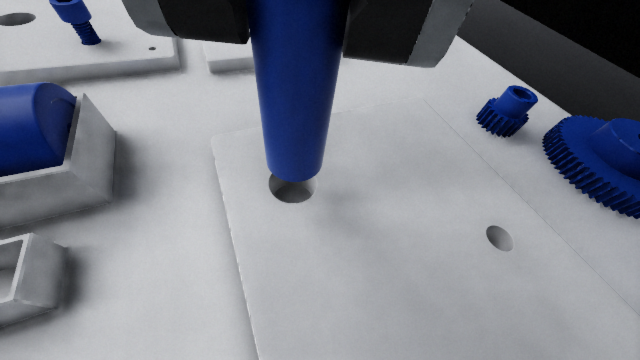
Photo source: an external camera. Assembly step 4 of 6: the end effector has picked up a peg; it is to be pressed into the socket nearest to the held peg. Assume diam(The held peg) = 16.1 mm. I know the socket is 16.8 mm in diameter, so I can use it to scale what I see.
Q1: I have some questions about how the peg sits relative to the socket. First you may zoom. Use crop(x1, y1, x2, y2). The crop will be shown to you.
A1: crop(100, 10, 450, 360)
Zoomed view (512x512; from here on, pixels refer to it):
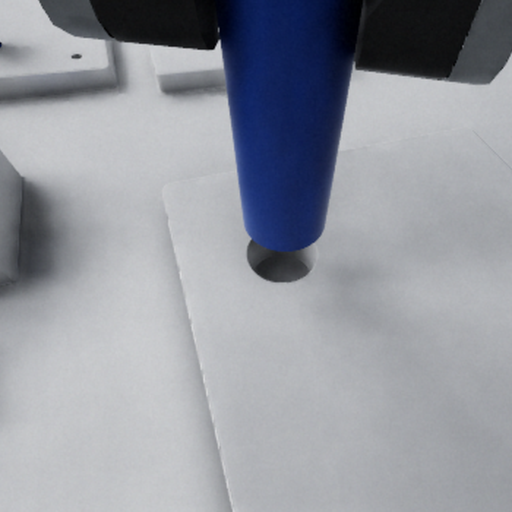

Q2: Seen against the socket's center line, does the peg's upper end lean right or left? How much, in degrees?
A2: 0 deg

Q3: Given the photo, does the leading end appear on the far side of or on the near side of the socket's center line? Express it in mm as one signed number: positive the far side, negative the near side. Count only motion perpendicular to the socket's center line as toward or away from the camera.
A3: -3.3

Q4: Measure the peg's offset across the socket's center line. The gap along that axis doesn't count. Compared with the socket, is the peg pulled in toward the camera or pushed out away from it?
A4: Pulled in
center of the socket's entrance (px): (282, 252)
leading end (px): (284, 219)
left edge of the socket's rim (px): (246, 250)
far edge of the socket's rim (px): (283, 224)
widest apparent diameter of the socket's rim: 70 px
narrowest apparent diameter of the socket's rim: 57 px
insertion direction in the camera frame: [-0.11, 0.58, 0.81]
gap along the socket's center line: 16.1 mm
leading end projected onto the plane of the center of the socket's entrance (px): (283, 263)
